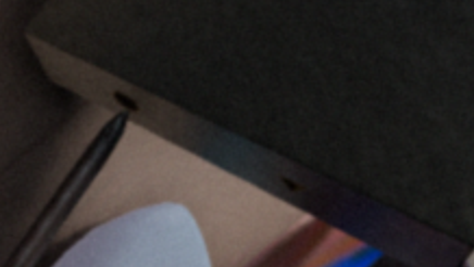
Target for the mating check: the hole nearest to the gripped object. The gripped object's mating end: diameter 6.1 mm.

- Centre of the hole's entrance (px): [125, 101]
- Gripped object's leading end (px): [127, 109]
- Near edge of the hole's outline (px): [129, 97]
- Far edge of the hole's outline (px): [122, 105]
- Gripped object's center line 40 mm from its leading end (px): [36, 239]
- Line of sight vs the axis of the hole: 71 degrees
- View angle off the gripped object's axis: 64 degrees
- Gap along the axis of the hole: 2 mm
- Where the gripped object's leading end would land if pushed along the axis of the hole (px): [133, 102]

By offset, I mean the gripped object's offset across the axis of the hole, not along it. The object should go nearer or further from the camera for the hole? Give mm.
Further, 3 mm.

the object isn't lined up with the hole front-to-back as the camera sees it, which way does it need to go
back, away from the camera

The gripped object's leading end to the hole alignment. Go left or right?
Left

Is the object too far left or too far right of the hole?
right

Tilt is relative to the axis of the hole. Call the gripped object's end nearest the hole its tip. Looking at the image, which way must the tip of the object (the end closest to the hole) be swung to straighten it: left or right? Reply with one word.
right

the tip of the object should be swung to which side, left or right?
right

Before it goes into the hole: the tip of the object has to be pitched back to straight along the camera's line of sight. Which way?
Toward the lens
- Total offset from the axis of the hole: 3 mm
